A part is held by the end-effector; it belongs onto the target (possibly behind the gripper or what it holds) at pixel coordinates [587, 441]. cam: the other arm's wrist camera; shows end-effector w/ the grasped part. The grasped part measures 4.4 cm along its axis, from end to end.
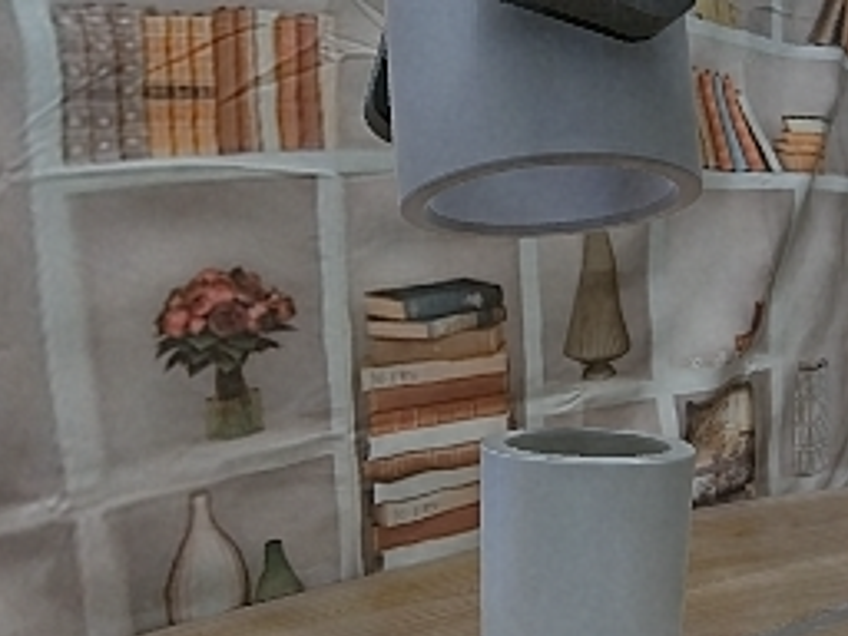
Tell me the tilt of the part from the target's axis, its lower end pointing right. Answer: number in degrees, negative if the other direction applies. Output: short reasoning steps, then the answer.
Lower end at (551, 203)
20 mm back along its center line: (538, 52)
If it were straight, that would be at (554, 41)
The difference has a component of 17.0 px left
At about 8.98 px/mm, that's 17.0 / 8.98 = 1.9 mm
Its rear end leans asin(1.9 / 20) = 5° that way, so its lower end points right
=> +5
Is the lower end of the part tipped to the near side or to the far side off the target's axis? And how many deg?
near side, 10 deg
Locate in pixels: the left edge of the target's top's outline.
(478, 440)
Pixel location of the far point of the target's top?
(585, 425)
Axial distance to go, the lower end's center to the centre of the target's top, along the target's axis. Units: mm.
29.3 mm
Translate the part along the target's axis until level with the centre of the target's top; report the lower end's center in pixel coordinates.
(548, 449)
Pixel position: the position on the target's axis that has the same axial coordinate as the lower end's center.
(592, 209)
